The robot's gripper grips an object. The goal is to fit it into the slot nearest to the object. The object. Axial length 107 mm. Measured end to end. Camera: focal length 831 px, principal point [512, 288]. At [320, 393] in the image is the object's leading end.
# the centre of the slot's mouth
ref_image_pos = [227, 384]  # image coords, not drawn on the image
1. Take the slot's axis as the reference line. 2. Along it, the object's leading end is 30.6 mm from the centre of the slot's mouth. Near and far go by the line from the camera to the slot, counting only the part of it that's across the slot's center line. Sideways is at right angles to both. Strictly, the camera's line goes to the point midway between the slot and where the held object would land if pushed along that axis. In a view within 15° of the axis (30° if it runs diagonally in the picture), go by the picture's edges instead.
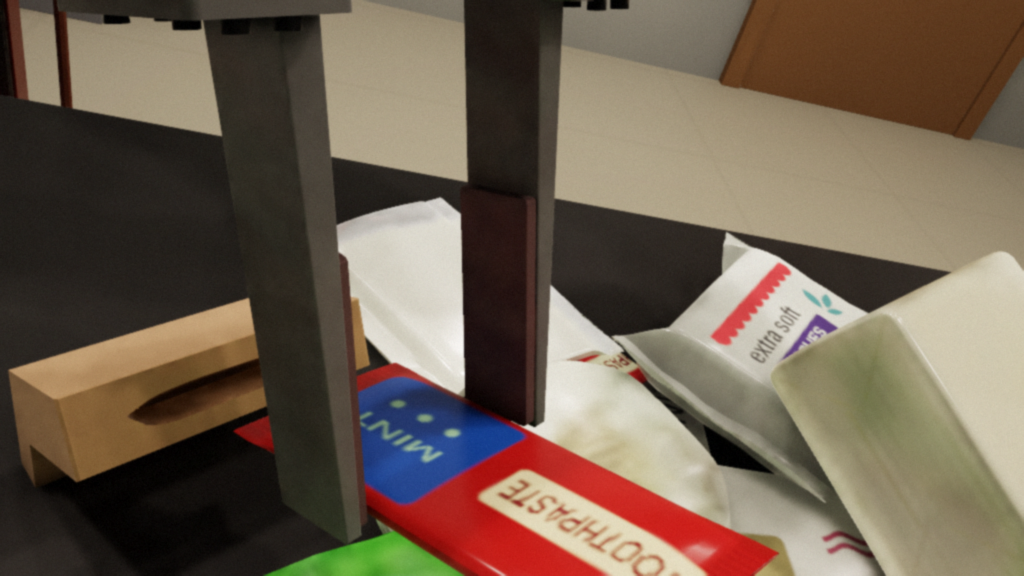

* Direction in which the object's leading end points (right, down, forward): [-0.77, -0.27, 0.58]
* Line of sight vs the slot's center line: 29°
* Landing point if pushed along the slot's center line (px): [258, 370]
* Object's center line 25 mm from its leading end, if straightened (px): [382, 416]
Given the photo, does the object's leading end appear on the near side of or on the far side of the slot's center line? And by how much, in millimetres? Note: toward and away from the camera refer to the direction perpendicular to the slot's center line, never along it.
6.7 mm to the far side
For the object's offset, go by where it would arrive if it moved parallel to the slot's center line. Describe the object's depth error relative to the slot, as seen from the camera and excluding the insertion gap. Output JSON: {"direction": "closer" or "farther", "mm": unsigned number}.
{"direction": "farther", "mm": 6.7}
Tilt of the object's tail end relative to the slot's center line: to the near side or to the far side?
Far side
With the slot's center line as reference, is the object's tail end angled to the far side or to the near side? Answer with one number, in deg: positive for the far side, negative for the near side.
11
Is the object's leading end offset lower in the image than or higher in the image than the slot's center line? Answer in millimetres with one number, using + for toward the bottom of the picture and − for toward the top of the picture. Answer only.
-6.2
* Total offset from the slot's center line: 9.1 mm
